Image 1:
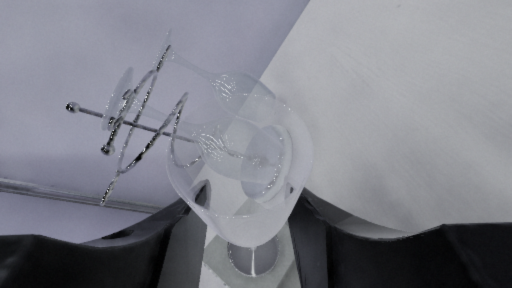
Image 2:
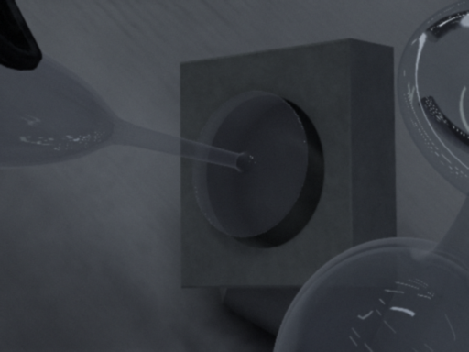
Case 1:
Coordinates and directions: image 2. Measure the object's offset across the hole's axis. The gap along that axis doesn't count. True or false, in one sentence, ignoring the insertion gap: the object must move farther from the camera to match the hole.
False, it must not move farther from the camera.

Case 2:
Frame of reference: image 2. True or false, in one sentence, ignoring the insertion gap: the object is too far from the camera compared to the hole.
True, it is too far from the camera.

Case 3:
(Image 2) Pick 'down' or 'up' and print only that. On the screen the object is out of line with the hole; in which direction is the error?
up

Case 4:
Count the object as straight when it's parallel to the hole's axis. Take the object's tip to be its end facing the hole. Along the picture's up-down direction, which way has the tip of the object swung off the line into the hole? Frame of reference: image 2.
Downward

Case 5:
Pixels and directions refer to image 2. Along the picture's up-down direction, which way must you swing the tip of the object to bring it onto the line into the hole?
Upward
